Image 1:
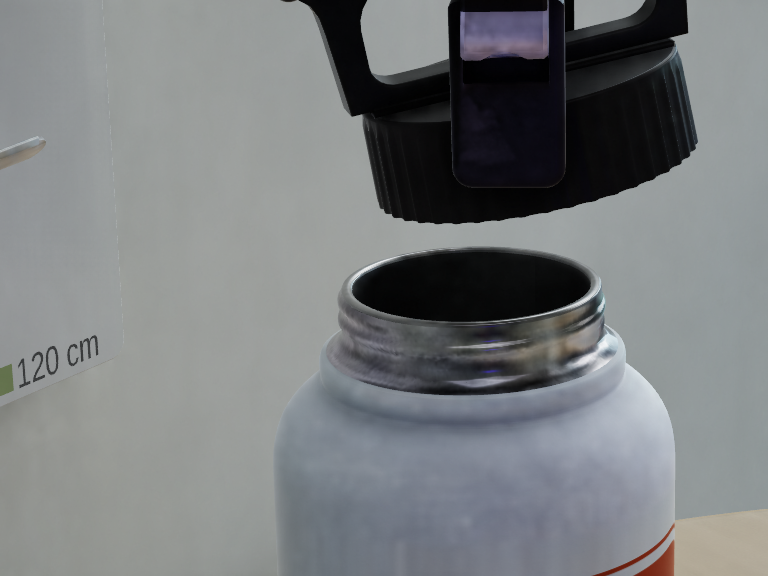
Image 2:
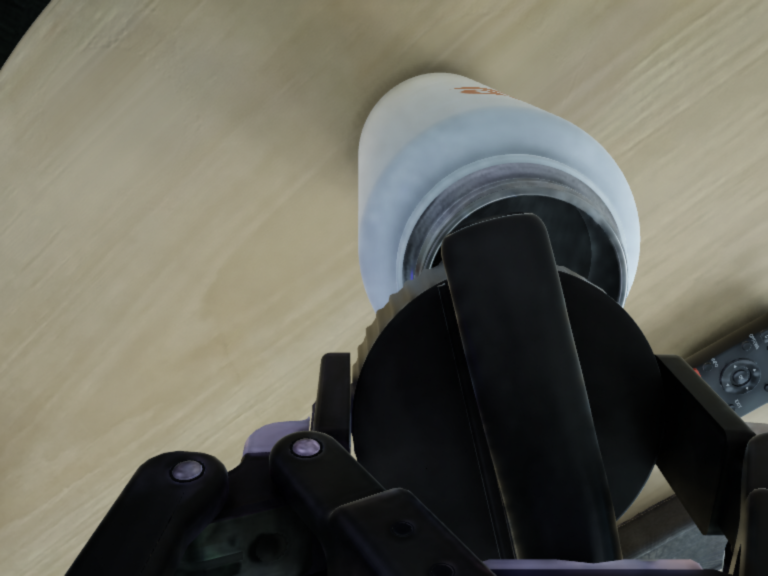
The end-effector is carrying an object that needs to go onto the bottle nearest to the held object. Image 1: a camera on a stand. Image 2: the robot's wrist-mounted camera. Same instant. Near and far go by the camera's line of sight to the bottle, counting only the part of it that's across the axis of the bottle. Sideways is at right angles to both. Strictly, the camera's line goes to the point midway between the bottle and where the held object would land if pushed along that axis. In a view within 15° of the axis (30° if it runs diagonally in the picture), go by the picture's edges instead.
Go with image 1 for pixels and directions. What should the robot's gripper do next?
Swing the object's back end 10° to the right, pivoting on its leading end. Move the object 14.7 mm to the left and 13.8 mm away from the viewer. Then push it straight on.
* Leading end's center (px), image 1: (537, 171)
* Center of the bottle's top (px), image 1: (470, 282)
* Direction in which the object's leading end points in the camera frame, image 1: [0.21, 0.94, 0.29]
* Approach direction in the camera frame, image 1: [0.03, 0.95, 0.30]
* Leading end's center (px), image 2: (492, 391)
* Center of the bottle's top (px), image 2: (524, 290)
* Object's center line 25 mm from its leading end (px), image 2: (513, 428)
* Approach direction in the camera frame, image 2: [-0.04, -0.34, 0.94]
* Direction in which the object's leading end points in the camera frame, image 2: [-0.03, -0.16, 0.99]
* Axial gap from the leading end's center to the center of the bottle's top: 28.8 mm
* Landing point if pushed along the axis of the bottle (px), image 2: (473, 342)
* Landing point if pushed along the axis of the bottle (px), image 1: (538, 300)
